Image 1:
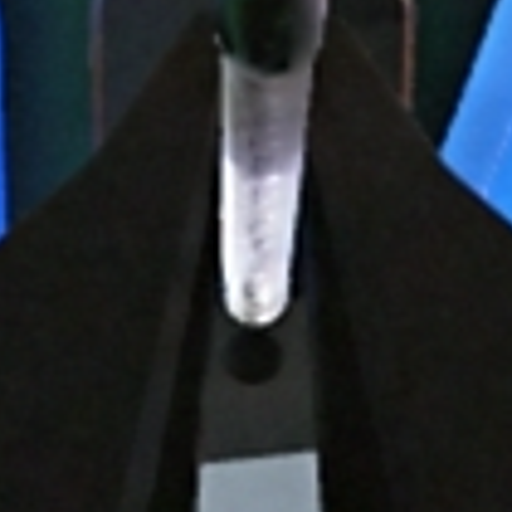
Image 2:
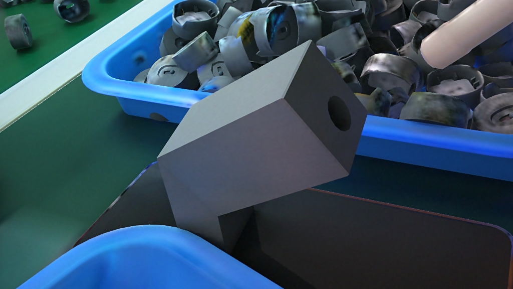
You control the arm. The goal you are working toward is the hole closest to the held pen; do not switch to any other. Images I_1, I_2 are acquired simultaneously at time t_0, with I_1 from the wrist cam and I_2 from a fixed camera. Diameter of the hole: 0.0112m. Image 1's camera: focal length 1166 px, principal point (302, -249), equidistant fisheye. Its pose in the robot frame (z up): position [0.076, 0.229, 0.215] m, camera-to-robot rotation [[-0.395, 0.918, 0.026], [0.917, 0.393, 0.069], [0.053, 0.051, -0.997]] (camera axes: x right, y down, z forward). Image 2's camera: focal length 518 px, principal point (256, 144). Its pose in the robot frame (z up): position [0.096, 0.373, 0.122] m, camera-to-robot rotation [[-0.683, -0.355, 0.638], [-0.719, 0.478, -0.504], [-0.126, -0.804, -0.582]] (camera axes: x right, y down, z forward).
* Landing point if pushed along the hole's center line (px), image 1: (250, 381)
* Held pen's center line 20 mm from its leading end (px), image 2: (500, 6)
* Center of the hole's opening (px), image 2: (339, 113)
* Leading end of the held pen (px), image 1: (255, 298)
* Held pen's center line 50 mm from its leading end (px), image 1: (263, 170)
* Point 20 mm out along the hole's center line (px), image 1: (255, 305)
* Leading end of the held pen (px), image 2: (429, 56)
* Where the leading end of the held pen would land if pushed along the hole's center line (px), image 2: (331, 99)
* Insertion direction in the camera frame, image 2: [-0.70, 0.29, 0.66]

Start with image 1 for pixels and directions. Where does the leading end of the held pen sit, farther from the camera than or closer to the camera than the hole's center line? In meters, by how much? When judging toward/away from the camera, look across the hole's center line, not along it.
Closer, 0.0048 m
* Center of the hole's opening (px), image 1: (252, 357)

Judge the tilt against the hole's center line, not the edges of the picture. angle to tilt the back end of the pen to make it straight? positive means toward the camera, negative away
-11°

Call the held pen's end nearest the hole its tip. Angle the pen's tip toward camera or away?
toward
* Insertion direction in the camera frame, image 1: [-0.06, 0.82, 0.57]

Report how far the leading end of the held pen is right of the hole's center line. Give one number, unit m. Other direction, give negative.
-0.0001
